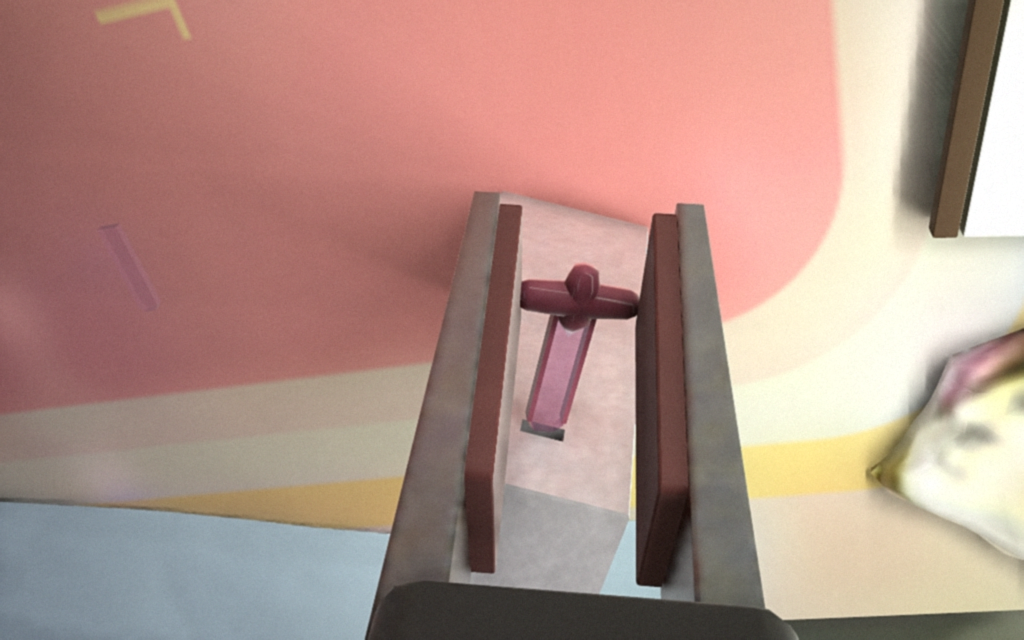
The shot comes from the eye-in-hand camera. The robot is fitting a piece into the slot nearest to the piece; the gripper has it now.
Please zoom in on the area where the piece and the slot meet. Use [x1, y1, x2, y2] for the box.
[470, 210, 700, 440]
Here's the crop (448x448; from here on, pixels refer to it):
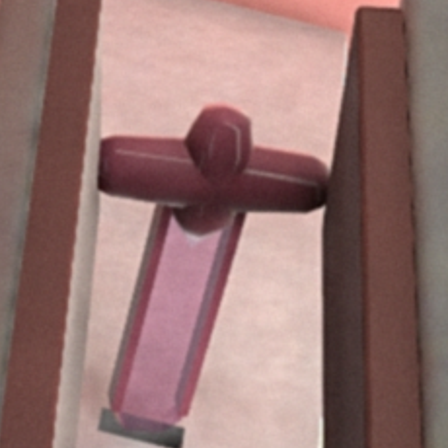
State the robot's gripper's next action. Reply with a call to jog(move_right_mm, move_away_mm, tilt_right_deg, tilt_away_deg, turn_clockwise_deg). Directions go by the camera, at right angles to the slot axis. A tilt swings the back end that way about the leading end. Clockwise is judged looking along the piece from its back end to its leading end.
jog(0.1, 0.1, 1, 0, 14)
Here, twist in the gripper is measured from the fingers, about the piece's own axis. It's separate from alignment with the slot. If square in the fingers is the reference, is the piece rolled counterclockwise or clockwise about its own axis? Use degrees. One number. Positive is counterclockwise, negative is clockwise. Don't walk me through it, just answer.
10.0
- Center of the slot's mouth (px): (141, 429)
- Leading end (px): (142, 422)
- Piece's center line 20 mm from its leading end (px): (194, 232)
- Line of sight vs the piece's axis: 47.9°
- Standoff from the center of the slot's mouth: 1 mm
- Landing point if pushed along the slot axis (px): (140, 429)
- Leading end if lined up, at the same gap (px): (143, 421)
